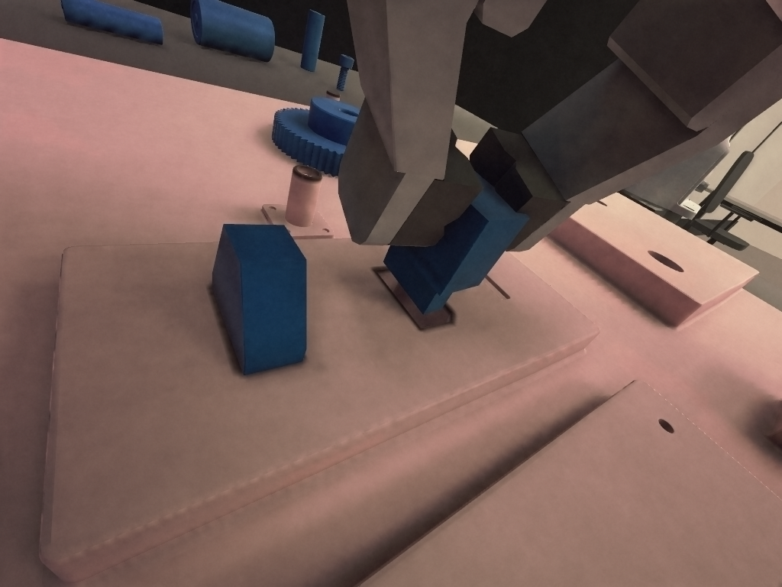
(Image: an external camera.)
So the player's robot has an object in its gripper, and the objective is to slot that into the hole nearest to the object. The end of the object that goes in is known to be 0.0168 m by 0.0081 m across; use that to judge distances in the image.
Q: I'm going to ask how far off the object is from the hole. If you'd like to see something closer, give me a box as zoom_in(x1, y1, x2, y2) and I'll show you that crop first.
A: zoom_in(320, 220, 490, 390)
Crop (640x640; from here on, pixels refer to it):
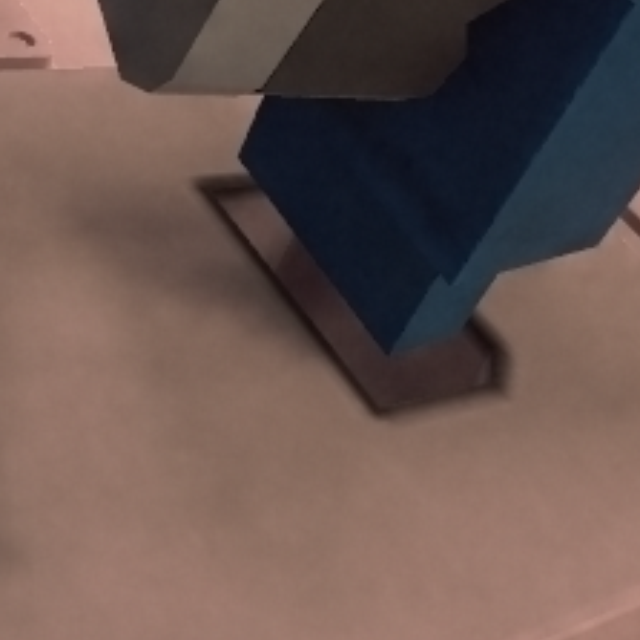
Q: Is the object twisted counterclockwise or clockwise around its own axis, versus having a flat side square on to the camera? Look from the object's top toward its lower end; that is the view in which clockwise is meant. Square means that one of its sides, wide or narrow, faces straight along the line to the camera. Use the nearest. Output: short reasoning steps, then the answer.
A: Across its lower end, its midline runs from [284, 148] to [435, 342]
Square to the camera, that would run from [238, 173] to [475, 308]
So it's rolled about 34° clockwise
Final answer: clockwise
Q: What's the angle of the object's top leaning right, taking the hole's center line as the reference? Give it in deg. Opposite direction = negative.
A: 3
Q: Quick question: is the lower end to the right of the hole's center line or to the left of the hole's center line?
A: left
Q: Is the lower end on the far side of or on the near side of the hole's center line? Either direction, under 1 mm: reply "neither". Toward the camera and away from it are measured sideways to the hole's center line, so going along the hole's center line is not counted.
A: near side
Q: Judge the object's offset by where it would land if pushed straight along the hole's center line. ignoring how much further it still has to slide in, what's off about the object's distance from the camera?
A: it's too close
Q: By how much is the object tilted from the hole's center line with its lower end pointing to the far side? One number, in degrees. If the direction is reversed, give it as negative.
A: 5
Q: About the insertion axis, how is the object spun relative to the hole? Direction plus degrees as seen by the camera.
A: CCW 3°
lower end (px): [356, 240]
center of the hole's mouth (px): [360, 278]
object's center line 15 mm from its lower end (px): [467, 45]
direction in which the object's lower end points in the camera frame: [-0.35, 0.67, 0.66]
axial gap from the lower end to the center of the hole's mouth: 3.6 mm
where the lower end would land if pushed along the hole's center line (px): [335, 284]
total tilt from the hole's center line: 6°
